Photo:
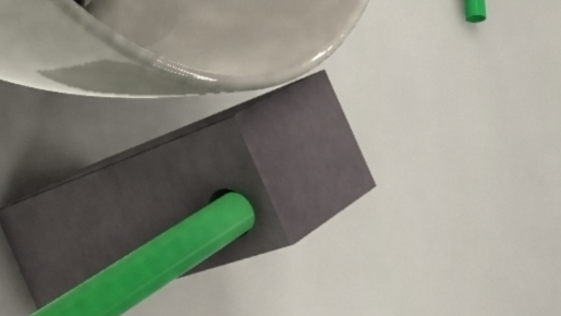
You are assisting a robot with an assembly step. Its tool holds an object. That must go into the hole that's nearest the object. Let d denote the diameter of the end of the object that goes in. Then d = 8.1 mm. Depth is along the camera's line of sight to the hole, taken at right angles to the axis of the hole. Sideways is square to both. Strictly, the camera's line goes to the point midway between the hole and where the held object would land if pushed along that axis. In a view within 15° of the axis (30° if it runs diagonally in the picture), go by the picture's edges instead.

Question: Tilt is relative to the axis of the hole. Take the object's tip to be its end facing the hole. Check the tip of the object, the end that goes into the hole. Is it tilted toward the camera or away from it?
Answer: Toward the camera
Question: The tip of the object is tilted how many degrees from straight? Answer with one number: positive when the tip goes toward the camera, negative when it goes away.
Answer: +6°
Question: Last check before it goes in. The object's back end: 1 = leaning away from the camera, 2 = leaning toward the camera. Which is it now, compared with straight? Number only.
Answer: 1
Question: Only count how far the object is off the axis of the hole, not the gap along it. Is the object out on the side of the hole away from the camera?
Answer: No
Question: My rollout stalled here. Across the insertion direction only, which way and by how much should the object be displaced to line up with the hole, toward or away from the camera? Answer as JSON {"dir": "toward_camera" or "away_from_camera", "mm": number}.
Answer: {"dir": "away_from_camera", "mm": 2.5}
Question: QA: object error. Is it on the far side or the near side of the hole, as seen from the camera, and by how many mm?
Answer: Near side, 2.5 mm
